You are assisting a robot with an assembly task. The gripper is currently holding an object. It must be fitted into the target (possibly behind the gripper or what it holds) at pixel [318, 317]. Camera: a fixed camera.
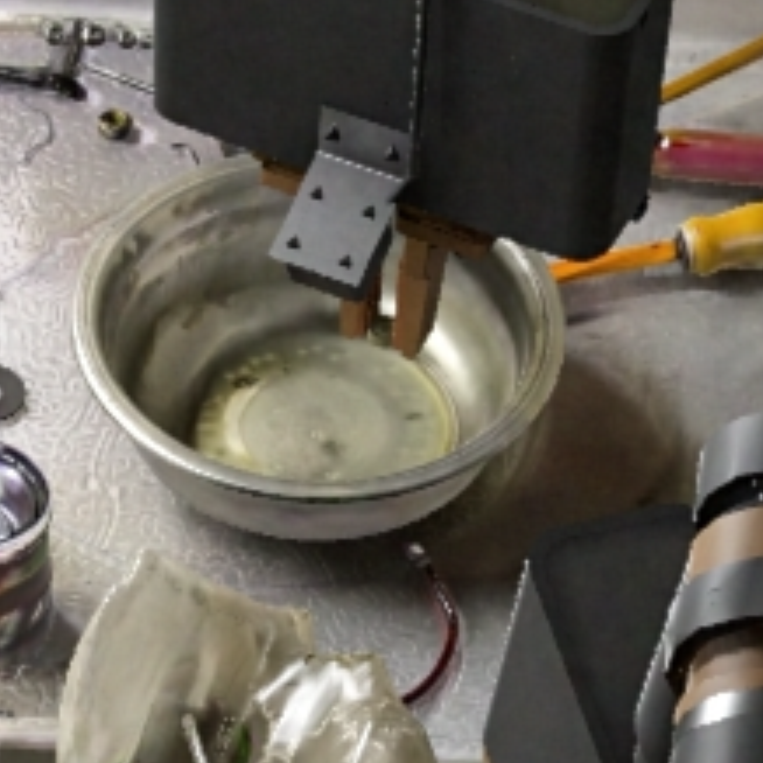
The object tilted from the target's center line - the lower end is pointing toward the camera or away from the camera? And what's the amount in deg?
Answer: Hard to tell from this view: probably between 24 degrees toward and 10 degrees away. I'd look again from closer, or from another side.

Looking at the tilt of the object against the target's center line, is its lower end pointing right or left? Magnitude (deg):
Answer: Hard to tell from this view: probably between 26 degrees left and 7 degrees right. A closer look or another angle would help.

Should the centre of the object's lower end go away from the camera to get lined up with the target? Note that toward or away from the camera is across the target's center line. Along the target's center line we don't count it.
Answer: Yes

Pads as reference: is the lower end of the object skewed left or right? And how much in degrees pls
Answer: Can't tell exactly from this view: somewhere between 39 degrees left and 23 degrees right. A closer look or another angle would help.

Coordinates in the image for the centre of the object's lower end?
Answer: (384, 336)

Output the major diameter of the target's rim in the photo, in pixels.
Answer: 452 px

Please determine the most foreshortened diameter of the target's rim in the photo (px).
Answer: 318 px

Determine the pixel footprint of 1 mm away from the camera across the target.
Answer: 2.5

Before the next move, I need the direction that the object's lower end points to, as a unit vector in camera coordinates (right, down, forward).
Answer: [-0.04, 0.71, 0.70]

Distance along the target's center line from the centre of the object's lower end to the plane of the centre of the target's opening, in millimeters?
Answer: 3 mm

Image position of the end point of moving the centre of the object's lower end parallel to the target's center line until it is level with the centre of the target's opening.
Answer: (384, 344)

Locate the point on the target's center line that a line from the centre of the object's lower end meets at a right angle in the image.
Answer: (319, 310)
